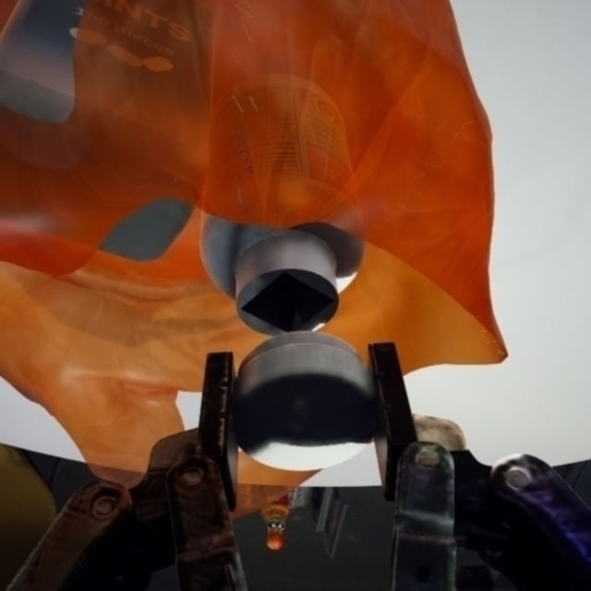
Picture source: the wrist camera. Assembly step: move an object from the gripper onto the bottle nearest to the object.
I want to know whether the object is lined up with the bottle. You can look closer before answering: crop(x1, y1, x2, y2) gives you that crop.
crop(190, 230, 440, 480)
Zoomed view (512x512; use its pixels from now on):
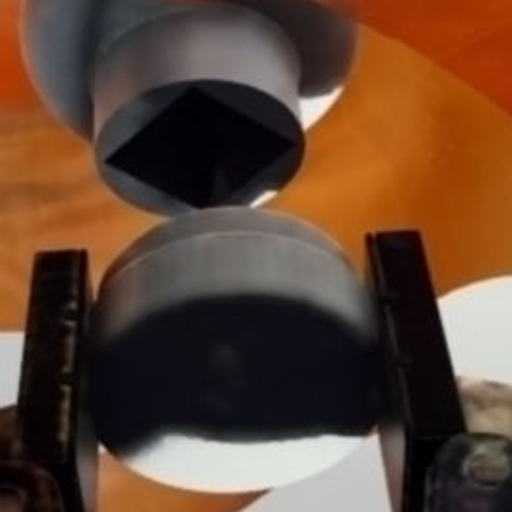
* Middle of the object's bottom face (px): [228, 305]
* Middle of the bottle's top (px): [200, 153]
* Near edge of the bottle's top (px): [193, 78]
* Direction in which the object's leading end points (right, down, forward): [-0.05, -0.62, 0.78]
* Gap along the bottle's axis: 28.0 mm
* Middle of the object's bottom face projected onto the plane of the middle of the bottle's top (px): [216, 153]
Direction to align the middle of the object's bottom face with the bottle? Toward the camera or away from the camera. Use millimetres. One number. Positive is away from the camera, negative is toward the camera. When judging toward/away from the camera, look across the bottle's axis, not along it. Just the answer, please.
-0.3
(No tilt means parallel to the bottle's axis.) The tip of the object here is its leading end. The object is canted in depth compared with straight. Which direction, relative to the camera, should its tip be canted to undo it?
Toward the camera
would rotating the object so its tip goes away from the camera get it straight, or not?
no
